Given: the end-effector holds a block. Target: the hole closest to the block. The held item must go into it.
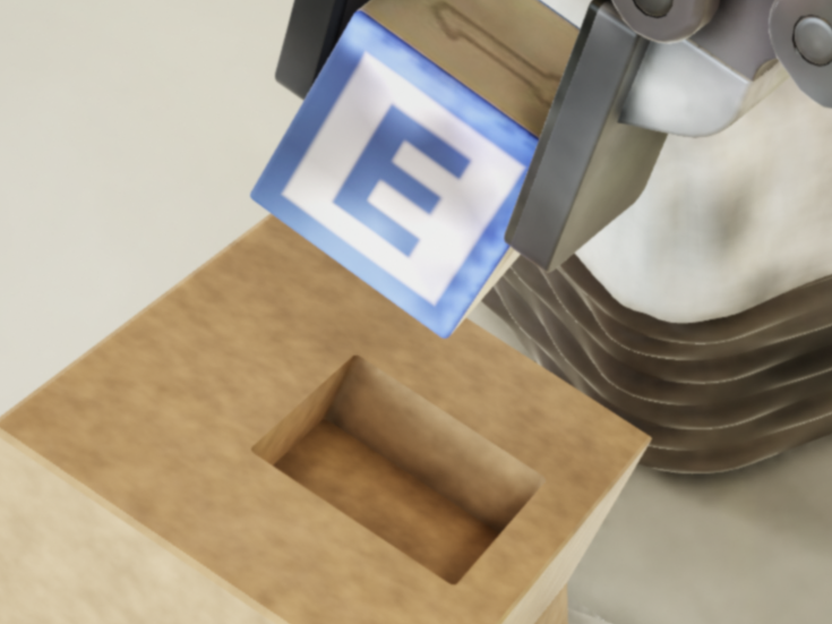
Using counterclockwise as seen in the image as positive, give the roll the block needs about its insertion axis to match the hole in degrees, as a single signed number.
-3
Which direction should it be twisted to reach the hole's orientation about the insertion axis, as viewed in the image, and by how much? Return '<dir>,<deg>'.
clockwise,3
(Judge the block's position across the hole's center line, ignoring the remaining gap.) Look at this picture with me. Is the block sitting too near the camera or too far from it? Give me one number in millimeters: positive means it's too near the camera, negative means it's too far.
-4.8 mm
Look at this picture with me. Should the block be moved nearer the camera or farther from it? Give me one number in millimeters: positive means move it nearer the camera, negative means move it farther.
+4.8 mm
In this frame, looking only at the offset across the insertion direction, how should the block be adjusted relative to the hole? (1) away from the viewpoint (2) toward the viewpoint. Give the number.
2
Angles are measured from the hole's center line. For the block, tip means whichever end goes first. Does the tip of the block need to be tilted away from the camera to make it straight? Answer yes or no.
no
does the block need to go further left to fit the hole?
no
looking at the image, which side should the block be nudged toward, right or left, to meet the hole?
right
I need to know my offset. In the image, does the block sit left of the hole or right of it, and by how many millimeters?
Left of it, 15.1 mm
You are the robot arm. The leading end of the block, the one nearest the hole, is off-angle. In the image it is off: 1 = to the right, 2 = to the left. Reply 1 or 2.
2
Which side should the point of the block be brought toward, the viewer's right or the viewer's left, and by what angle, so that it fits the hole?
The viewer's right, 5°
